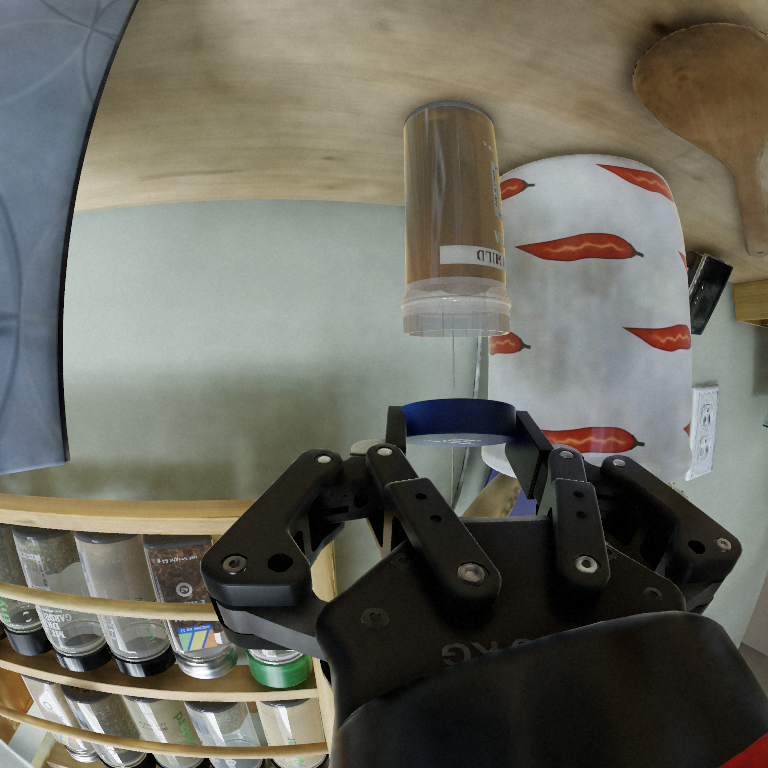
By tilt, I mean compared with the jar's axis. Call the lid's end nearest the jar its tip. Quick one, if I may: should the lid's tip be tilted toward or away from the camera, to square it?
Toward

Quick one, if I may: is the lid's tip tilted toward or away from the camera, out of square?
Away

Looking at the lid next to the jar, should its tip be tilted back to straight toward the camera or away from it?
Its tip should be tilted back toward the camera.
